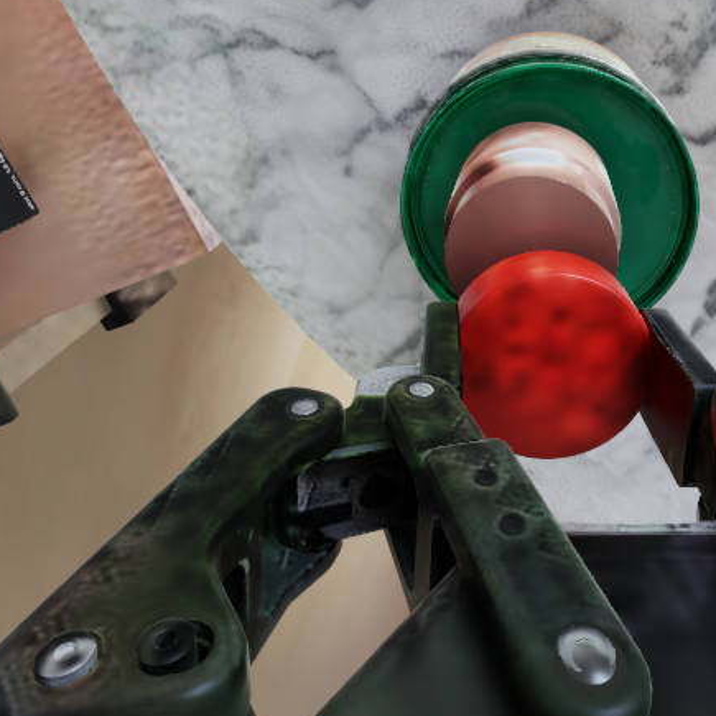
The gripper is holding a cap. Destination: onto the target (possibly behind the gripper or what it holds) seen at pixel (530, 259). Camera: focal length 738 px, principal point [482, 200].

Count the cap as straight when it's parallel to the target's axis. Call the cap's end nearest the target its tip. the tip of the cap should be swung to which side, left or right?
right
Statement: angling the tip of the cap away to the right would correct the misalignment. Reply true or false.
true
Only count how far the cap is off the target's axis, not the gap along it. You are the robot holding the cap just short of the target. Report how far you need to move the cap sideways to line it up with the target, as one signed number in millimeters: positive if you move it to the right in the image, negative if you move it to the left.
-3 mm
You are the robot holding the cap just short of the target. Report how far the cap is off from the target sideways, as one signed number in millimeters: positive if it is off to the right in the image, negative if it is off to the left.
+3 mm
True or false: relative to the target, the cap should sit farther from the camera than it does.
False
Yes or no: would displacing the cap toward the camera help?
Yes
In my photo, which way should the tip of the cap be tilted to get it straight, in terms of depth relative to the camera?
Toward the camera
